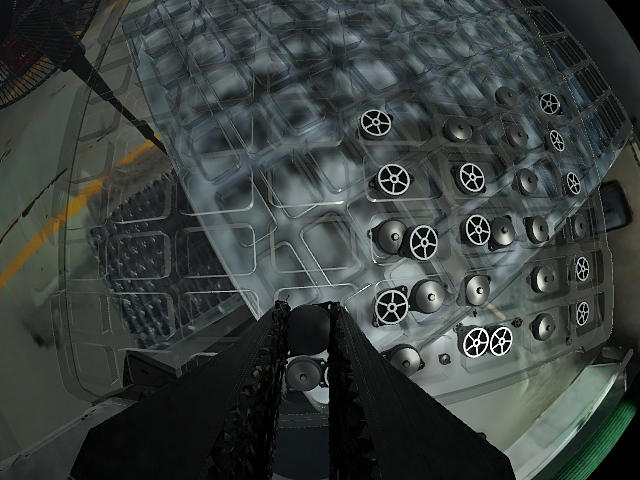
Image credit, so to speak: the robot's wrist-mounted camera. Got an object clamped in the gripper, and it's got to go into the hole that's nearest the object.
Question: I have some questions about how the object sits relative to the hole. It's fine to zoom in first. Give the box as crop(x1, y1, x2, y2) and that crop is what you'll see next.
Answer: crop(210, 210, 410, 410)
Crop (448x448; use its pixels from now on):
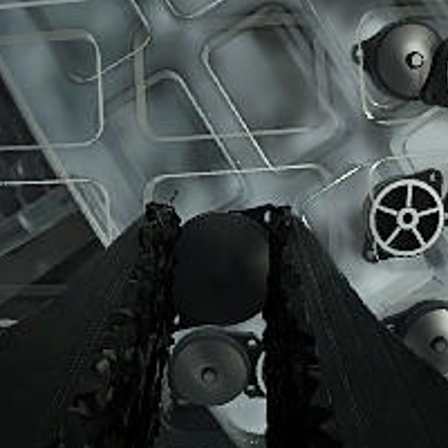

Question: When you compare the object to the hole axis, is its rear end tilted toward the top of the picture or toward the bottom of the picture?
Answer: up

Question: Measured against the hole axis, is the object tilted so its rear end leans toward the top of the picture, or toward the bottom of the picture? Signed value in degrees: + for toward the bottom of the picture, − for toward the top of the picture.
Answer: -8

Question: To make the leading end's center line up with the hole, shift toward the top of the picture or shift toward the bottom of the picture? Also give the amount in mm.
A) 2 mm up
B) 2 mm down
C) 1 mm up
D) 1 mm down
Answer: A
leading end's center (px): (221, 267)
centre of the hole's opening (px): (242, 230)
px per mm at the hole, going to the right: 4.7
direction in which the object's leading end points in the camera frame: [-0.04, 0.26, 0.97]
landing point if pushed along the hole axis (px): (223, 238)
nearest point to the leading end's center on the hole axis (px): (246, 257)
